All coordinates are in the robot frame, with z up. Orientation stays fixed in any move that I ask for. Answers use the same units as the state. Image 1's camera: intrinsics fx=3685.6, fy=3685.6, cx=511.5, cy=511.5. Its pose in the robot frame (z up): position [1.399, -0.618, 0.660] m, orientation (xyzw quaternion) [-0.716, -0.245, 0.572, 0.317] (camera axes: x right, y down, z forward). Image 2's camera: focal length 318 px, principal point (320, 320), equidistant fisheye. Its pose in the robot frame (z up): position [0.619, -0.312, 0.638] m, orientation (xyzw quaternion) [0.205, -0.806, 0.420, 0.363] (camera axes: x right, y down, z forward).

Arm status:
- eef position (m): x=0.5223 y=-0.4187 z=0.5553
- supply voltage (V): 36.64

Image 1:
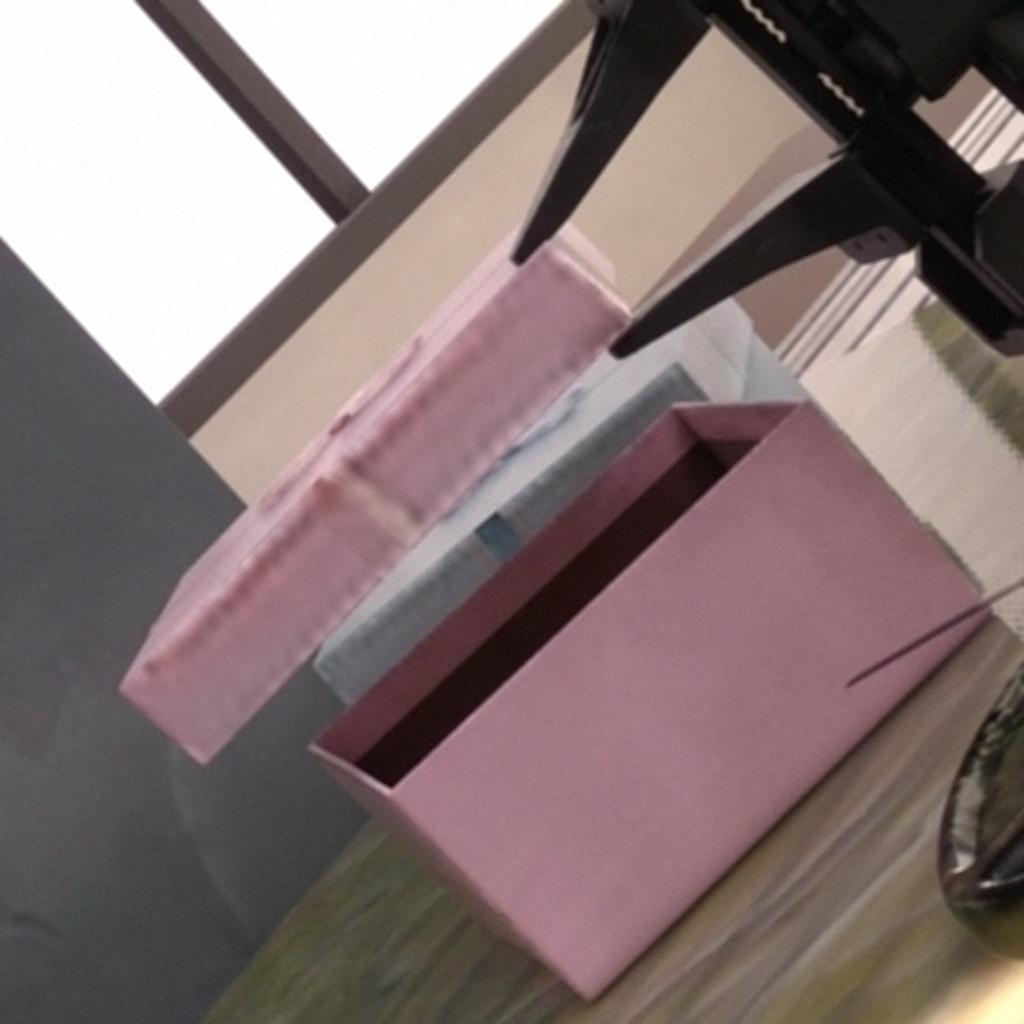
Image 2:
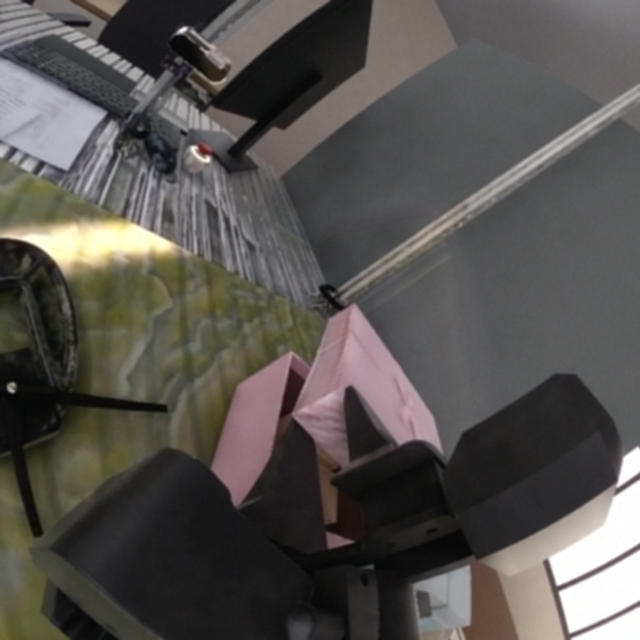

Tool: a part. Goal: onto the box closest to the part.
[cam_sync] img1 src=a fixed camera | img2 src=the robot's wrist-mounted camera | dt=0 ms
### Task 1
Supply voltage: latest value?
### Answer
36.64 V
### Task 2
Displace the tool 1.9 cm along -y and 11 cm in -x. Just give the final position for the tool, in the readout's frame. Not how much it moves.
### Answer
x=0.4123 y=-0.4377 z=0.5553
